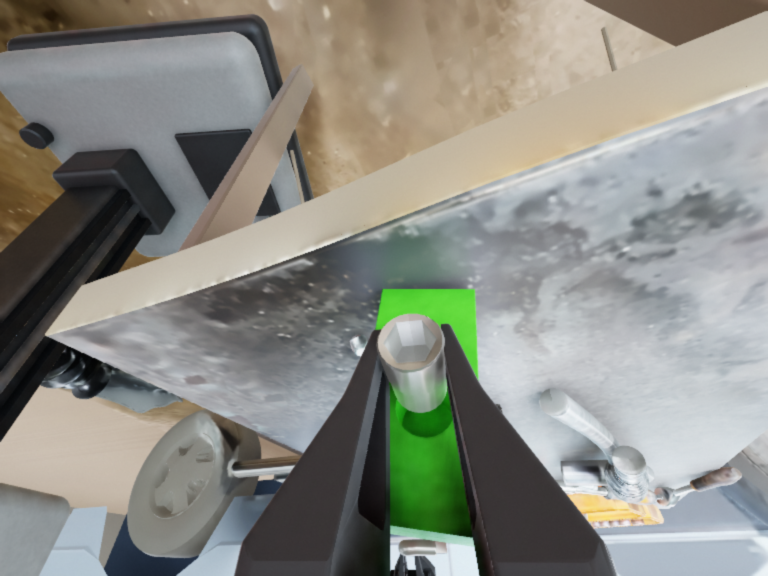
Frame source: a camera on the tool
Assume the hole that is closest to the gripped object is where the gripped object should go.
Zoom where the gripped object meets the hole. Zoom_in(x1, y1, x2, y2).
zoom_in(330, 300, 500, 470)
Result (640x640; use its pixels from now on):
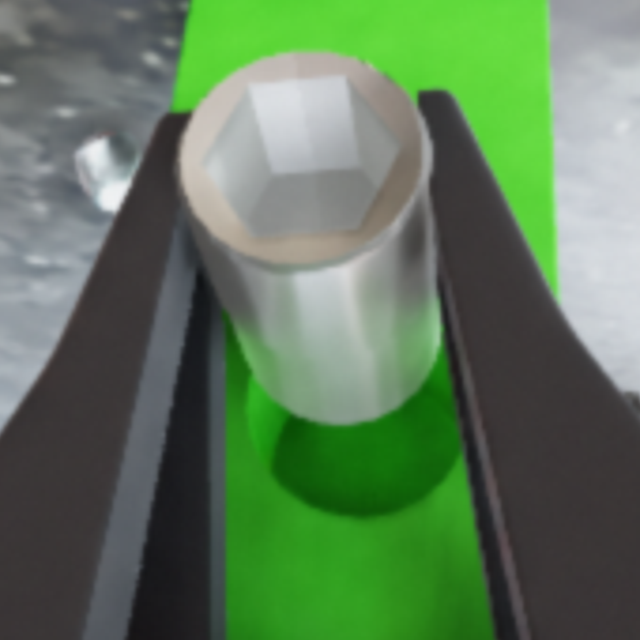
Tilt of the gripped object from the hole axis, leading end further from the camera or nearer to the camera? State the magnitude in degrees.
0°
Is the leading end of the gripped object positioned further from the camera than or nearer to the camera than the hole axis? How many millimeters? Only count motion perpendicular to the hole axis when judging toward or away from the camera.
7 mm further
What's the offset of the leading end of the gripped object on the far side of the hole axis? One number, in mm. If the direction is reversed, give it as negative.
+7
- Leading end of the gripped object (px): (340, 327)
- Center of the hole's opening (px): (356, 401)
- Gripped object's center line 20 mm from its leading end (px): (321, 244)
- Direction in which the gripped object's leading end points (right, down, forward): [0.18, 0.63, 0.76]
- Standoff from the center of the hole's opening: 3 mm
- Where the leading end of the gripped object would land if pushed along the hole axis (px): (342, 340)
